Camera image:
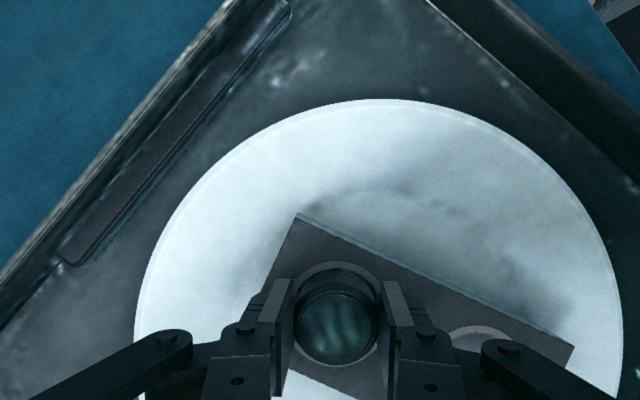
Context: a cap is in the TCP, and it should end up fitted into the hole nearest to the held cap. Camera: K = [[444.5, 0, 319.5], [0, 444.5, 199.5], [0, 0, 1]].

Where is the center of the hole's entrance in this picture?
(336, 314)

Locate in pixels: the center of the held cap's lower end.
(336, 308)

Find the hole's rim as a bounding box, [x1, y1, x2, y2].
[290, 268, 382, 359]

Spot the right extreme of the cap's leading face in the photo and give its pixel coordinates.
(375, 301)

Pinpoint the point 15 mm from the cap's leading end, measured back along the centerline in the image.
(335, 326)

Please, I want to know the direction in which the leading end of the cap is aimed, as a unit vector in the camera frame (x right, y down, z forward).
[0.05, -0.17, 0.98]

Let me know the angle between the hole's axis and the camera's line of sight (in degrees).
16°

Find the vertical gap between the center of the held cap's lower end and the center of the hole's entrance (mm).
3.5 mm

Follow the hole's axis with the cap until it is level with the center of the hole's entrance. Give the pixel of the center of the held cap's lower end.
(335, 305)

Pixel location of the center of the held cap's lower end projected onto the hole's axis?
(337, 316)

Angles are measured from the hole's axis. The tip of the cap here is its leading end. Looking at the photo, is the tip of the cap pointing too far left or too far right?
It's pointing too far right.

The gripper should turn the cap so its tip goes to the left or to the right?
So the tip goes to the left.

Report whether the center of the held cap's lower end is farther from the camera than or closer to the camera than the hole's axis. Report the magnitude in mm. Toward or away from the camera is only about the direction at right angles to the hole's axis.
closer, 3.2 mm

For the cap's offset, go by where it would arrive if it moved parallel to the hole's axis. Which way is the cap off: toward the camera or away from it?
Toward the camera, 3.2 mm.

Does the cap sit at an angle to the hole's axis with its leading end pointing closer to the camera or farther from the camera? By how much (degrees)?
closer, 7°

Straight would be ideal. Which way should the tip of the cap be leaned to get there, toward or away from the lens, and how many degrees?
Away from the lens, 7°
